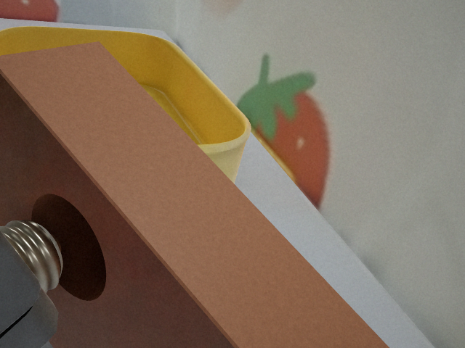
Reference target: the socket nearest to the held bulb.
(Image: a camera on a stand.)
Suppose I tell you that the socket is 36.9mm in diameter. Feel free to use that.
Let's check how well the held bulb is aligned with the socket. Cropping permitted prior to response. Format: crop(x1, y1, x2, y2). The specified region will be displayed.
crop(0, 158, 190, 348)
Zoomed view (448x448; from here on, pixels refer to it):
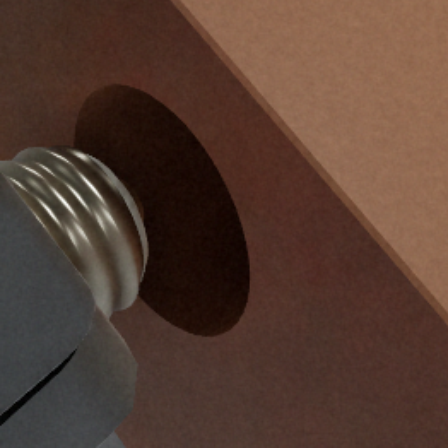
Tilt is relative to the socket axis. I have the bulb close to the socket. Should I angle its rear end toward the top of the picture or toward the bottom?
Top
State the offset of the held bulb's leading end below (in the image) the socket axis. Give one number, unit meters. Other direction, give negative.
-0.0031
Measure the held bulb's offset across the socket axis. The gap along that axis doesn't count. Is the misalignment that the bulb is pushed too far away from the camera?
Yes
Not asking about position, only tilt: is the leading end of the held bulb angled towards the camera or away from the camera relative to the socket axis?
Towards
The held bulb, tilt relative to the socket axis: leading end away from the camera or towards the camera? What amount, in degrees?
2° towards
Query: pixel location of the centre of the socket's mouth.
(157, 213)
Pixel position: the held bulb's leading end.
(131, 200)
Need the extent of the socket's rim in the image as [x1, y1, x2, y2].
[74, 84, 249, 336]
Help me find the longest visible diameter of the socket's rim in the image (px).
275
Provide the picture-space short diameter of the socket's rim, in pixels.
136
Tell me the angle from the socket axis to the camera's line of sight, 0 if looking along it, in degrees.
62
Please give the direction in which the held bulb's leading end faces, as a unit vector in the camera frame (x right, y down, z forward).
[0.60, -0.36, 0.72]
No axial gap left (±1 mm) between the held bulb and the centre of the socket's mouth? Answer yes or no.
Yes
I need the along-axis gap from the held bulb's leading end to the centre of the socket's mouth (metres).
0.0000
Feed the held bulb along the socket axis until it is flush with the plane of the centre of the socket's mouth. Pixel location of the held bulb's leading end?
(131, 199)
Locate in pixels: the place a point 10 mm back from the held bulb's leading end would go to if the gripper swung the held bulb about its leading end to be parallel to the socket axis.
(65, 232)
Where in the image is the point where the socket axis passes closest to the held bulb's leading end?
(157, 213)
